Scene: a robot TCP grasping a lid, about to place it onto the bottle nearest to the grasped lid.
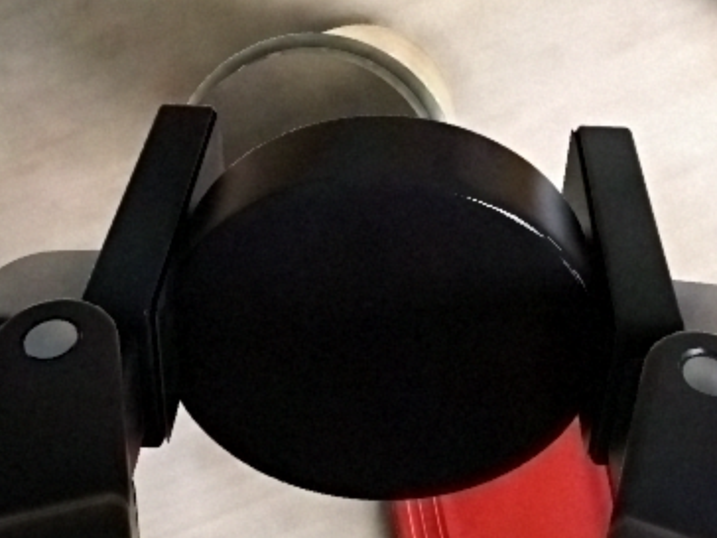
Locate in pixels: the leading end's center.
(385, 284)
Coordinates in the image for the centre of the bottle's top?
(303, 192)
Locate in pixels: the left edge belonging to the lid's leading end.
(180, 286)
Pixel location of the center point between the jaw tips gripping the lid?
(392, 165)
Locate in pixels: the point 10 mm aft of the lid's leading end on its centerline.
(382, 347)
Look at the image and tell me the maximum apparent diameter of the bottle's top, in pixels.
280
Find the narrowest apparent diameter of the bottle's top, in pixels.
271
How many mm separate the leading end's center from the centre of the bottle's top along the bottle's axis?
Unclear from nearly end-on: probably 31 to 50 mm. A side view would help.
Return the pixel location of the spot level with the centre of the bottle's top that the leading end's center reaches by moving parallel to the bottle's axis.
(405, 211)
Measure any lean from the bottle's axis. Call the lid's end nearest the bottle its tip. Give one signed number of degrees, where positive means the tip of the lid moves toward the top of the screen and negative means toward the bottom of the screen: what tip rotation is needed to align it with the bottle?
-28
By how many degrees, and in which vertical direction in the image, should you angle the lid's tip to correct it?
28° down
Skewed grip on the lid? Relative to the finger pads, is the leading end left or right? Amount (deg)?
0°
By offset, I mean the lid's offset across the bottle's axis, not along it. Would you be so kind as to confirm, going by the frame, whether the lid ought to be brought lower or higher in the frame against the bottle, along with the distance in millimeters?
Higher, 3.0 mm
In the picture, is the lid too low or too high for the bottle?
It's too low in the picture.
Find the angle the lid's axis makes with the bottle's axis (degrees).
28
